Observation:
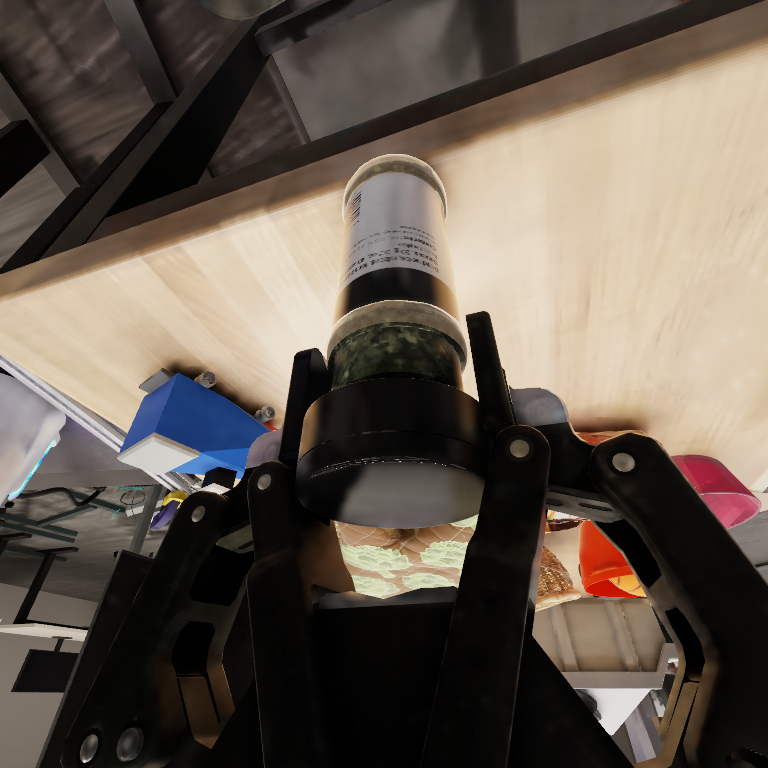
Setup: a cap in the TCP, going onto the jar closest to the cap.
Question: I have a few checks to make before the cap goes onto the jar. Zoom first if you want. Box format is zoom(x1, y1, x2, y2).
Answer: zoom(230, 290, 510, 570)
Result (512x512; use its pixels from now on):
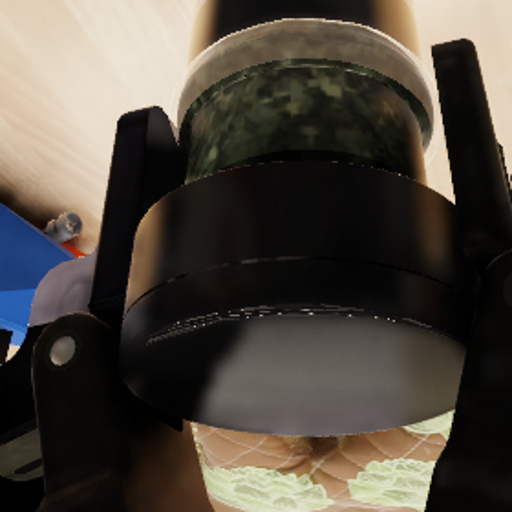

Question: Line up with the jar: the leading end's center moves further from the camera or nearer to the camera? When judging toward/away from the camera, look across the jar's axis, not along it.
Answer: further

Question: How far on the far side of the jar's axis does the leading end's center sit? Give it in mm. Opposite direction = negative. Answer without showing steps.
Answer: -9

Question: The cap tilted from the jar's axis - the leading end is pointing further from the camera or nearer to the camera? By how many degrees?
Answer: nearer, 3 degrees

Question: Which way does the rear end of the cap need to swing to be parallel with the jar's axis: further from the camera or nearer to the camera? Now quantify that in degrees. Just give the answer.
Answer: nearer, 3 degrees

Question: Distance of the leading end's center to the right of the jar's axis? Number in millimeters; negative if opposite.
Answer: 0

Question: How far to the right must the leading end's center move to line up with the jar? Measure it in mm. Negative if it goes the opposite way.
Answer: 0

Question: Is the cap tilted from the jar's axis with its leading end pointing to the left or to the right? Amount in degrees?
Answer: 0 degrees

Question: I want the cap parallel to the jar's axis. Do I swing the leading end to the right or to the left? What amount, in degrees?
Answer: 0 degrees

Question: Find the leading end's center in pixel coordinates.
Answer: (303, 256)

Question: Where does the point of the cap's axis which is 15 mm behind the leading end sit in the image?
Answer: (304, 353)

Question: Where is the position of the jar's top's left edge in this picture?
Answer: (181, 229)

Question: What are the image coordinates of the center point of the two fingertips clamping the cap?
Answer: (302, 95)

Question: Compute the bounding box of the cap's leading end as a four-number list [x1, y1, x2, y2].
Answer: [134, 158, 473, 324]

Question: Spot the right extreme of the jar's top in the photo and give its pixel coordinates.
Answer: (431, 226)

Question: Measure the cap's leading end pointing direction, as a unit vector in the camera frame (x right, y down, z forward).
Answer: [0.01, -0.82, 0.57]

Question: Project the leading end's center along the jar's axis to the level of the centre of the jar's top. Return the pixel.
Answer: (303, 198)
